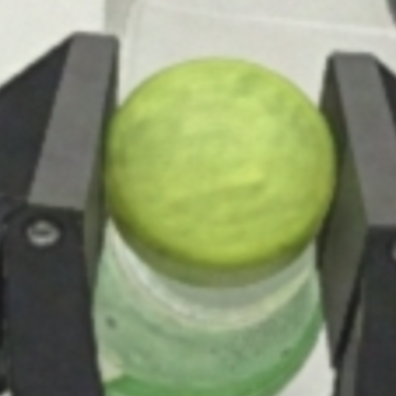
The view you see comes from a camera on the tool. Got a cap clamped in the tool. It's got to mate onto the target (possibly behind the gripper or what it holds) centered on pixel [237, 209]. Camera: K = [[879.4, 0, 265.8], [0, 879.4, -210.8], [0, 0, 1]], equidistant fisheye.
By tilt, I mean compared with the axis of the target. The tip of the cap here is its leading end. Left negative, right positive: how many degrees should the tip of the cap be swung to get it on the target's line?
-10°
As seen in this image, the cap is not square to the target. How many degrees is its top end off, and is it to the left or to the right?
10 degrees, to the left
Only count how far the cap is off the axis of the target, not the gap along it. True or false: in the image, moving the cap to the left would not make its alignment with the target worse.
False
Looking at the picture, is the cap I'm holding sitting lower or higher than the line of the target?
higher
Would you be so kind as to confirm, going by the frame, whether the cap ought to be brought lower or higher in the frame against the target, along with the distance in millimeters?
Lower, 2.3 mm
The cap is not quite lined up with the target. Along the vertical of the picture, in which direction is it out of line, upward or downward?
Upward
